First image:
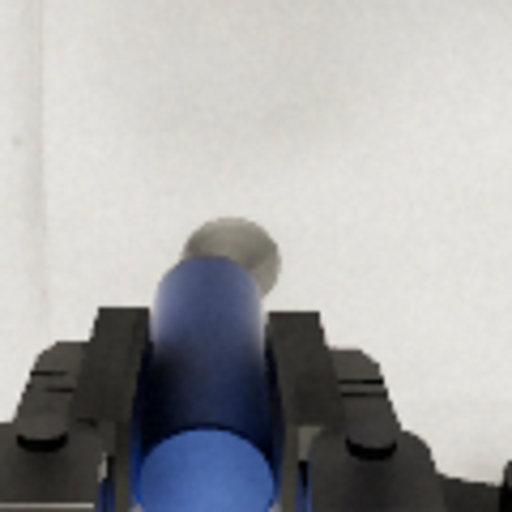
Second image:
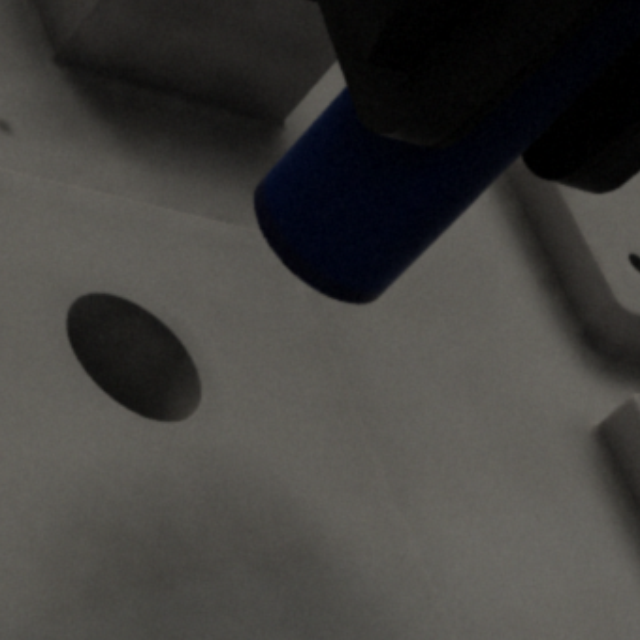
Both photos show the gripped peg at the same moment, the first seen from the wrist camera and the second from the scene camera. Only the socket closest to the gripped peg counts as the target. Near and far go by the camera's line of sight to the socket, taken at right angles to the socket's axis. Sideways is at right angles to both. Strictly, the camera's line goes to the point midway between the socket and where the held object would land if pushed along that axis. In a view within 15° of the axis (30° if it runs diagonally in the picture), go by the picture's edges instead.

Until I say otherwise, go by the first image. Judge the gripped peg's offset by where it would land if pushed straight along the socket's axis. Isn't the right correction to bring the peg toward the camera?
No
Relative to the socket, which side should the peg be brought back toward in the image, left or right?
Right
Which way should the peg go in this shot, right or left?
It should go right.
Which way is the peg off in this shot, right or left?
It's off to the left.
